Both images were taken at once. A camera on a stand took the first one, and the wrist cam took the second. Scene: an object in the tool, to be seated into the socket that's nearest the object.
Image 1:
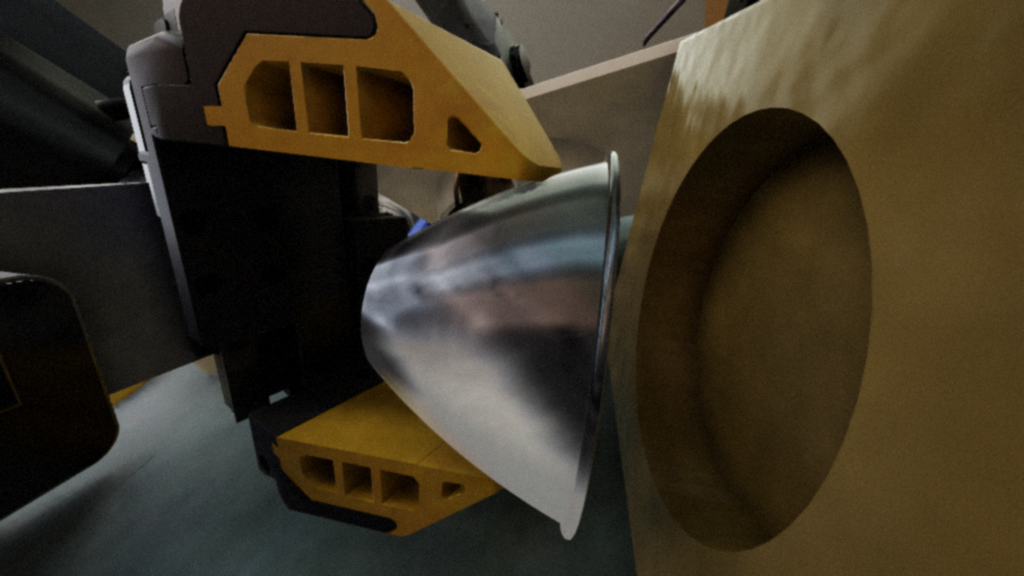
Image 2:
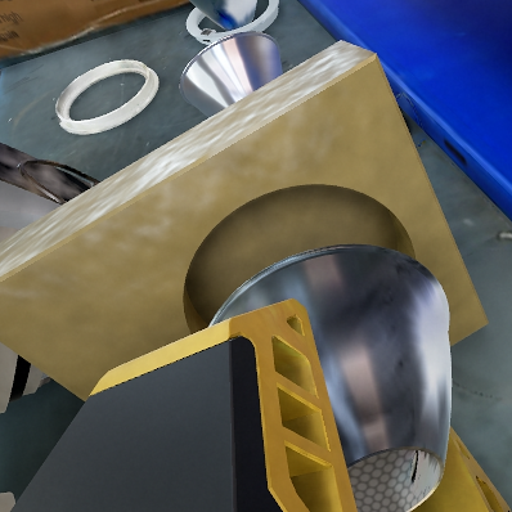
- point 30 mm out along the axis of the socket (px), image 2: (331, 355)
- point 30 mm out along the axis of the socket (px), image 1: (545, 297)
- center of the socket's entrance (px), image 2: (308, 295)
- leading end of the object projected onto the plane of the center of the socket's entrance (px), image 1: (678, 348)
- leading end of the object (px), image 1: (587, 333)
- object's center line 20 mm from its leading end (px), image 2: (350, 402)
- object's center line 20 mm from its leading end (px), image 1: (500, 321)
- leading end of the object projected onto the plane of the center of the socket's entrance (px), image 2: (318, 313)

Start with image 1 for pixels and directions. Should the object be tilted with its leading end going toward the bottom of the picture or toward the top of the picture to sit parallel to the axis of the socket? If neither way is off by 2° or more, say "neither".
neither

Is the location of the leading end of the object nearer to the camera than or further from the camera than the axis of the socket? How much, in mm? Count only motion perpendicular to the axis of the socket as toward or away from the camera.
5.3 mm further

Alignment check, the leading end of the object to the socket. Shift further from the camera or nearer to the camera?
nearer
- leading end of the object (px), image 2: (332, 350)
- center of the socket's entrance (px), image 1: (692, 318)

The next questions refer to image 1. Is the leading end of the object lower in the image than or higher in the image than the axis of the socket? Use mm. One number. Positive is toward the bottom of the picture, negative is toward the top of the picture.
6.5

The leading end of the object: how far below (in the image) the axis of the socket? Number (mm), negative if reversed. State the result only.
6.5

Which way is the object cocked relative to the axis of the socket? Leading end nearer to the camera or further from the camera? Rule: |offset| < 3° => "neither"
nearer

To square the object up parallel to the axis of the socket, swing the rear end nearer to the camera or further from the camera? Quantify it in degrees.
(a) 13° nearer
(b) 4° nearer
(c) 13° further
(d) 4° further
b
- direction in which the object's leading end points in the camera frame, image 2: [-0.29, -0.54, 0.79]
